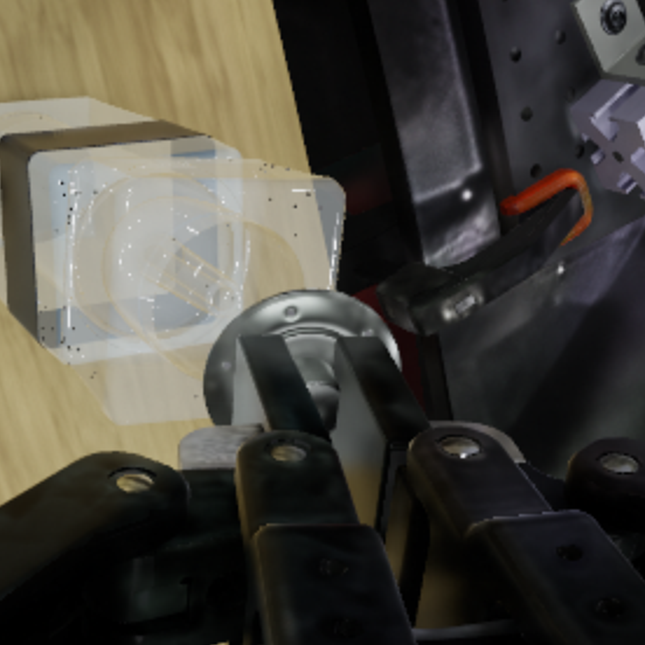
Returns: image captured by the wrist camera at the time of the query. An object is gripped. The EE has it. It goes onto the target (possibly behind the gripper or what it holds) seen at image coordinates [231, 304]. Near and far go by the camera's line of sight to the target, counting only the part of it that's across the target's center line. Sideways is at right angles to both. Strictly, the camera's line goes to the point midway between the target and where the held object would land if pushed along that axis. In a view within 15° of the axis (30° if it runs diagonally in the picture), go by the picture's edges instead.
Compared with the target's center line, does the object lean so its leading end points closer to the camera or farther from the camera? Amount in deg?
farther, 11.1°
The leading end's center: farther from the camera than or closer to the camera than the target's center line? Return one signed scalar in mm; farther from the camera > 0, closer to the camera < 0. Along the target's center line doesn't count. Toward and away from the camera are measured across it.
-1.6
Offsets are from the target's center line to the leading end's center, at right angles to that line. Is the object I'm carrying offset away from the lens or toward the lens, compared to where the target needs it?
It's offset toward the lens.
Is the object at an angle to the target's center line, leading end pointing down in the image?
no
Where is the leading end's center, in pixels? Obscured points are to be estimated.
(302, 379)
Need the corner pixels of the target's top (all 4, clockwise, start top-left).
(122, 180), (350, 181), (325, 410), (106, 429)
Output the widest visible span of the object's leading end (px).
200 px
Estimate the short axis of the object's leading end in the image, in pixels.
171 px
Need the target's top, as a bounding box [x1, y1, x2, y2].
[106, 180, 350, 429]
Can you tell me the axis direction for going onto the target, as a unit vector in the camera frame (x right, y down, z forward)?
[-0.33, -0.18, 0.93]
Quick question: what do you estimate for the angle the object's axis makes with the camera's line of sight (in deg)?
30.2°
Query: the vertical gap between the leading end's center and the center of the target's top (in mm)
34.5 mm
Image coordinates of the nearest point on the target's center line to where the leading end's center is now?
(324, 362)
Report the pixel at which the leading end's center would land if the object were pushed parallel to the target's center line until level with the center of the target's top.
(213, 318)
